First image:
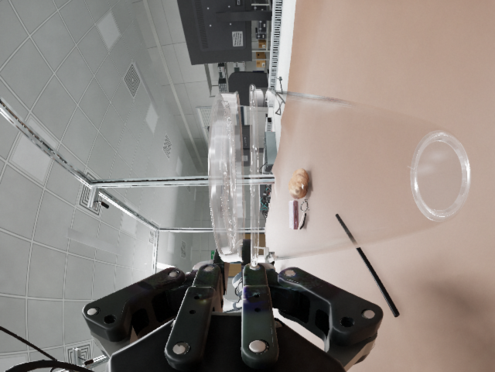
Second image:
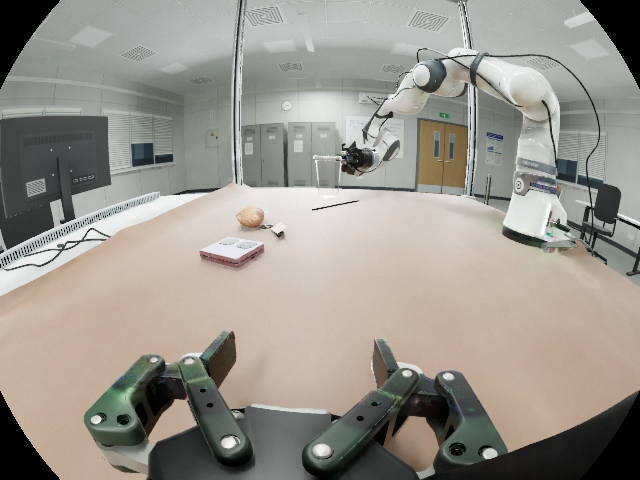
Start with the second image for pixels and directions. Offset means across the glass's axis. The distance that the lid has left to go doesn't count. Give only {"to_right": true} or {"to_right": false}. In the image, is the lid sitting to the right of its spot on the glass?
{"to_right": false}
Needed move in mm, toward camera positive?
-10.0 mm
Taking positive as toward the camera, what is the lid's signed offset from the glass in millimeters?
+10.0 mm
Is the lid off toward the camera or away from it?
toward
